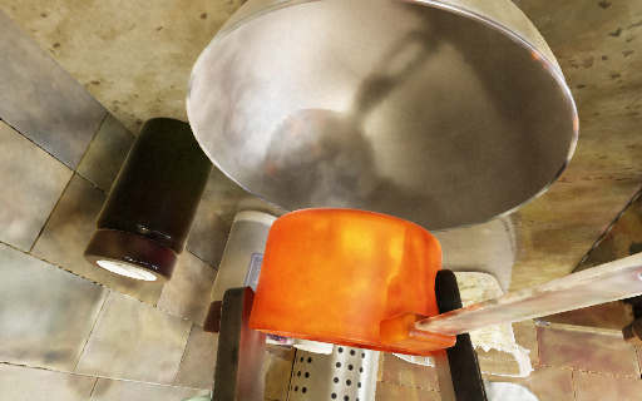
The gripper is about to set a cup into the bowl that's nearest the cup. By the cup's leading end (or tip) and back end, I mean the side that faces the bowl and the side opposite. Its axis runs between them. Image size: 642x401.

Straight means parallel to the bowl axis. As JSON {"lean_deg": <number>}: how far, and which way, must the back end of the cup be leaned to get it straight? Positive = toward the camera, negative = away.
{"lean_deg": 6}
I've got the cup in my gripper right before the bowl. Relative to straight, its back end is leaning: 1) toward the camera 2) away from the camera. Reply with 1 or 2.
2
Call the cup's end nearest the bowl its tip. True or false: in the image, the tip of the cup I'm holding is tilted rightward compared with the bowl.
False
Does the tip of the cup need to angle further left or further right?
Further right
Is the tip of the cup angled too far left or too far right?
Too far left
